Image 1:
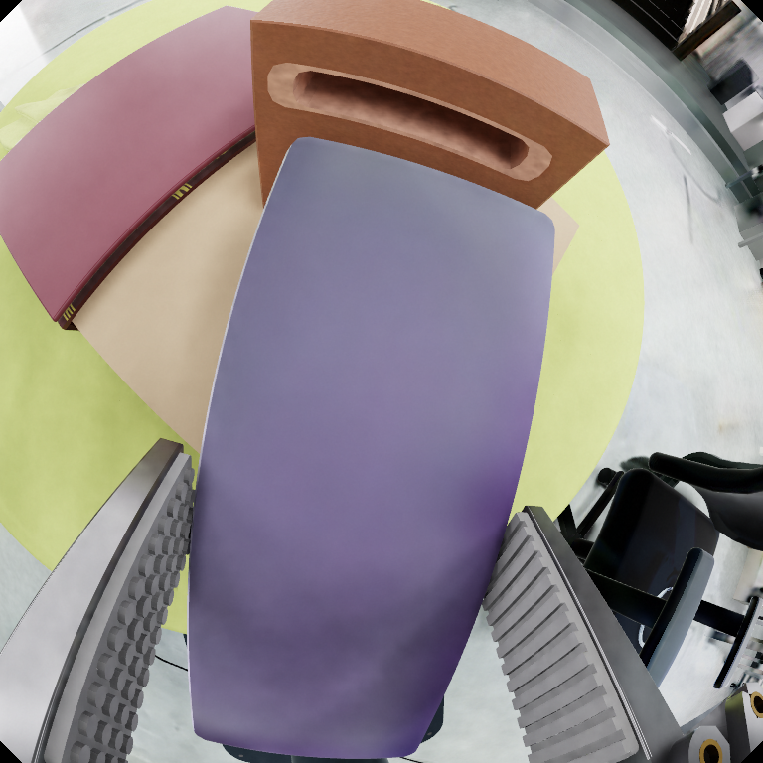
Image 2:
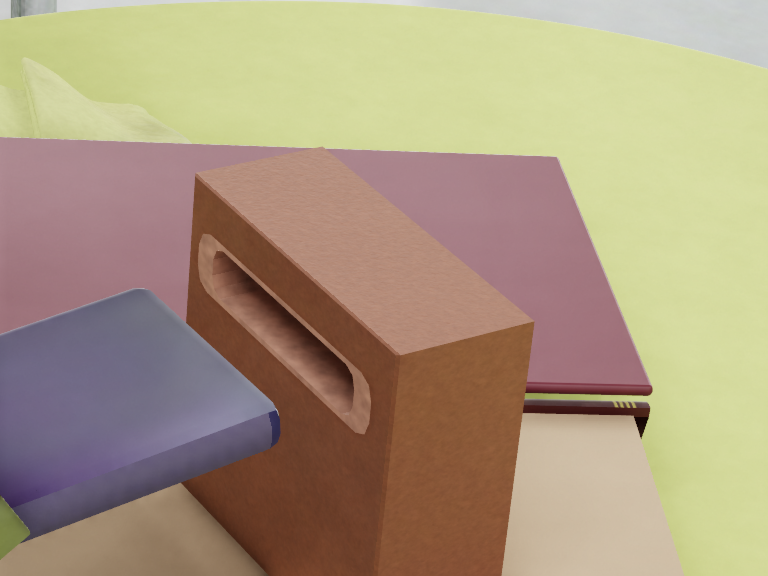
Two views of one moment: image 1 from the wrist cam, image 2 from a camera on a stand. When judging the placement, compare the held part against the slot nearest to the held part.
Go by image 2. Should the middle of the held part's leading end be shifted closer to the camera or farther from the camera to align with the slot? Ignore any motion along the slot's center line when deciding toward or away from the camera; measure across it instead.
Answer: Farther
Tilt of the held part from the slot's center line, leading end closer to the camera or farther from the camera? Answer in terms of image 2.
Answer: Closer
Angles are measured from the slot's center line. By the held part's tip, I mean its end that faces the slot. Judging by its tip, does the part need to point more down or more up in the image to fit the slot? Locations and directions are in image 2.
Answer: down
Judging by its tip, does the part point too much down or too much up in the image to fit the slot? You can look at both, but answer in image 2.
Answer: up
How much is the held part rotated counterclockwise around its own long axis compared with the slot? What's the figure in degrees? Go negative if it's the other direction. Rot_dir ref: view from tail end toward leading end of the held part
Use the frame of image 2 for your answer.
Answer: 1
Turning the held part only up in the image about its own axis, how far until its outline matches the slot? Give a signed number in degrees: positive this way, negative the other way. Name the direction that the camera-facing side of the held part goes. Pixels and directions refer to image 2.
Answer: -1
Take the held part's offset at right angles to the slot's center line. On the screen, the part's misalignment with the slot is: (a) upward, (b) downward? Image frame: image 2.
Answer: (b) downward
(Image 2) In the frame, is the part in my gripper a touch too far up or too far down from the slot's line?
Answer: down
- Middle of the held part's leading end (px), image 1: [430, 176]
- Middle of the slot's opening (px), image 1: [413, 116]
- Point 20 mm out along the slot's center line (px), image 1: [399, 166]
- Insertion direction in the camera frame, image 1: [0.20, -0.97, 0.17]
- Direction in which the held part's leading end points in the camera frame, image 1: [0.21, -0.98, 0.06]
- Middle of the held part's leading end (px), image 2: [215, 360]
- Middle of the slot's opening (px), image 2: [280, 330]
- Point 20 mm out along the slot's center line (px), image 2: [205, 348]
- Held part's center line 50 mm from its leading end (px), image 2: [17, 432]
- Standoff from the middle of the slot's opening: 21.4 mm
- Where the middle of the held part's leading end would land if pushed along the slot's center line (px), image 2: [296, 340]
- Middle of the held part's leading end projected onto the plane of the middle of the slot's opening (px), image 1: [440, 121]
